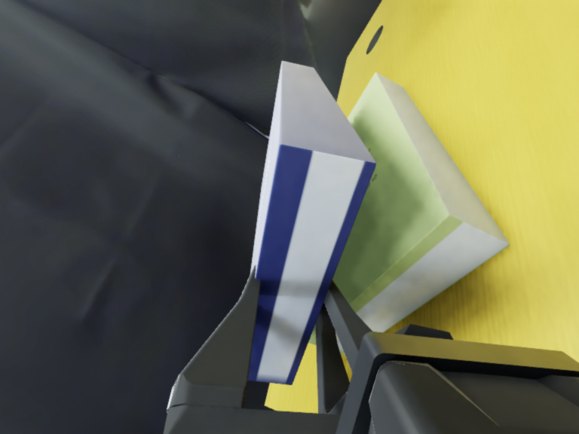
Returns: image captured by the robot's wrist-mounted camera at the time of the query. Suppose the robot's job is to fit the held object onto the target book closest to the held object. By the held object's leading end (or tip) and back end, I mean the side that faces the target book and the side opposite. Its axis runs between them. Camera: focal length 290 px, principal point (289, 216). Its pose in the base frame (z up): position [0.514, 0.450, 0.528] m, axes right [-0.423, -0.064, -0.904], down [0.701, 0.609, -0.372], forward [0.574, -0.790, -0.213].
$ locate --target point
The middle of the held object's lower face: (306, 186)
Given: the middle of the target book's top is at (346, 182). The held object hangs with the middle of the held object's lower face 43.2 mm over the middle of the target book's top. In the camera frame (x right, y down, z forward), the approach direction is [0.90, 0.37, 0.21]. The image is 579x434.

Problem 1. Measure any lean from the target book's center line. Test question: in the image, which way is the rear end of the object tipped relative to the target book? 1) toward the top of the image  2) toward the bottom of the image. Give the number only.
2

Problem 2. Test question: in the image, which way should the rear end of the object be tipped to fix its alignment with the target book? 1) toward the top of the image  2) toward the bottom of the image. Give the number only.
1
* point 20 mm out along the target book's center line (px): (329, 174)

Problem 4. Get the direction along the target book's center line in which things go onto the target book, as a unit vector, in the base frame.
[0.00, 0.00, -1.00]

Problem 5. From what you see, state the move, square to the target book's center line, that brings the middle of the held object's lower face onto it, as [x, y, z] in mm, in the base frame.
[-2.5, -36.7, 0.0]

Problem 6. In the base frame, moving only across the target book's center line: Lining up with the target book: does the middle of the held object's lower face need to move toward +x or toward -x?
-x
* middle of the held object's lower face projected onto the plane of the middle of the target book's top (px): (349, 205)
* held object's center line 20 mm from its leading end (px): (283, 182)

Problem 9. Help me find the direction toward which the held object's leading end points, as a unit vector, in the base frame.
[-0.24, -0.07, -0.97]

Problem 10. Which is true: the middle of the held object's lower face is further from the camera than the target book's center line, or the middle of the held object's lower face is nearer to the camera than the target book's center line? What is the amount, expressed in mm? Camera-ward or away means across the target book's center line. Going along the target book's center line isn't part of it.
Hard to tell from this view: somewhere between 37 mm nearer and 25 mm nearer. A closer look or another angle would help.

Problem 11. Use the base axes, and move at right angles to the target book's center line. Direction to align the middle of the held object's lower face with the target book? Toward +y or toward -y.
-y
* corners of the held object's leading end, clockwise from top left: (314, 67), (380, 165), (292, 385), (287, 191)
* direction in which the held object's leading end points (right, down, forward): [0.98, 0.15, 0.12]

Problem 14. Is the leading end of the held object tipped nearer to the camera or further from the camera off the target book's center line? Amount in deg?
nearer, 2.6 degrees

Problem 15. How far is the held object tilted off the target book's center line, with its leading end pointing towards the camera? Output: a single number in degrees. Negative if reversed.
2.6

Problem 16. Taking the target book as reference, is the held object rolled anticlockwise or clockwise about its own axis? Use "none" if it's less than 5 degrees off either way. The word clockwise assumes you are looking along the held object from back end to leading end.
anticlockwise

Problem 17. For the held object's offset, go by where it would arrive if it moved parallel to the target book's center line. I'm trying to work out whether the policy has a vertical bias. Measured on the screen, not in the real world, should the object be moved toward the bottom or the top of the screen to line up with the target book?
Top

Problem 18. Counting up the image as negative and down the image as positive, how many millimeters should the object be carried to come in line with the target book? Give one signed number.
-19 mm
